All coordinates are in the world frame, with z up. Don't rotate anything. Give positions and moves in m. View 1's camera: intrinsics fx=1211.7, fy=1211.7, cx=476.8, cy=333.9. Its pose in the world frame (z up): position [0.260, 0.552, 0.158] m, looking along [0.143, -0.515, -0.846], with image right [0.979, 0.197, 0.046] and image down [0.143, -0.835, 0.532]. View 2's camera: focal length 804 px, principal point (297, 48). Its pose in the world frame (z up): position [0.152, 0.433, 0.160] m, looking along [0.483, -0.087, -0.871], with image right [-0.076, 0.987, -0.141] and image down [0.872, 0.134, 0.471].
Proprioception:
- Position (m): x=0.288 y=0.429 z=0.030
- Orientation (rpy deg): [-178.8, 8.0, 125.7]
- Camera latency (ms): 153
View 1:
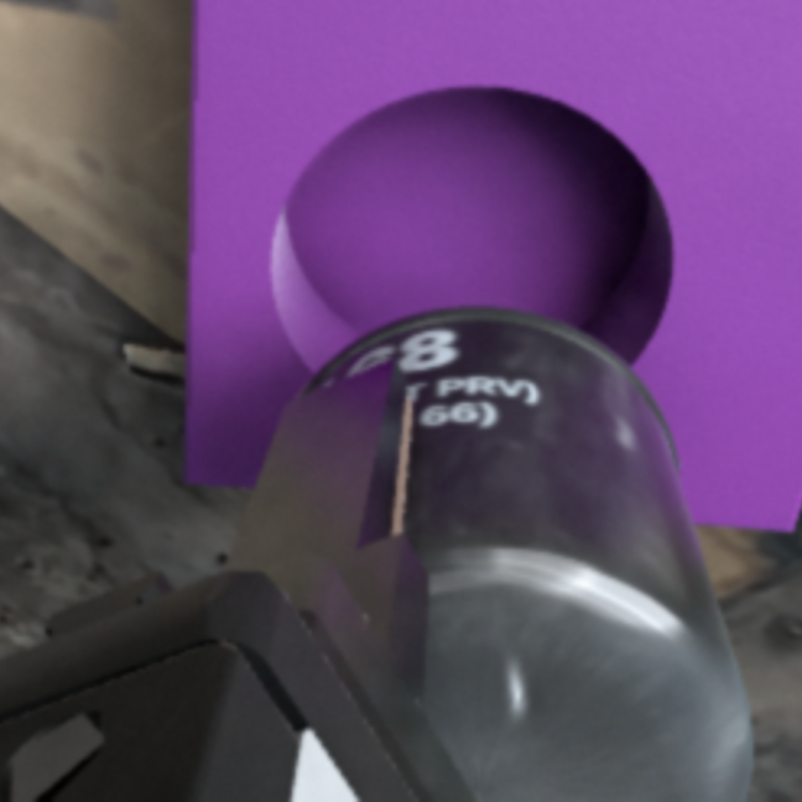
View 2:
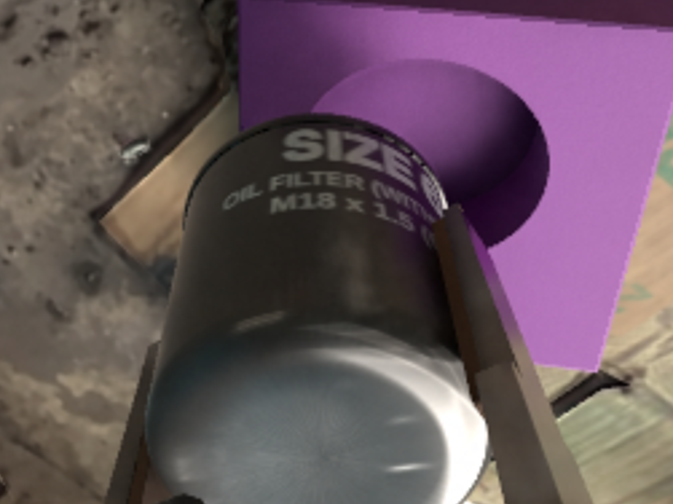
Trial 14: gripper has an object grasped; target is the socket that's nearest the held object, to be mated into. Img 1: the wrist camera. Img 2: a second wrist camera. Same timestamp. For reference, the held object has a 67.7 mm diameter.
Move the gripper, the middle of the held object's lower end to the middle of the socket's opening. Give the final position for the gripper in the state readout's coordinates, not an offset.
x=0.284 y=0.455 z=0.006

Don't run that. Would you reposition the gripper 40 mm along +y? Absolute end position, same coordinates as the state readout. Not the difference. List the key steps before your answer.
Now at x=0.288 y=0.429 z=0.030
Move by x=0.000 y=0.040 z=0.000
x: 0.288 + 0.000 = 0.288
y: 0.429 + 0.040 = 0.469
z: 0.030 + 0.000 = 0.030
So: x=0.288 y=0.469 z=0.030
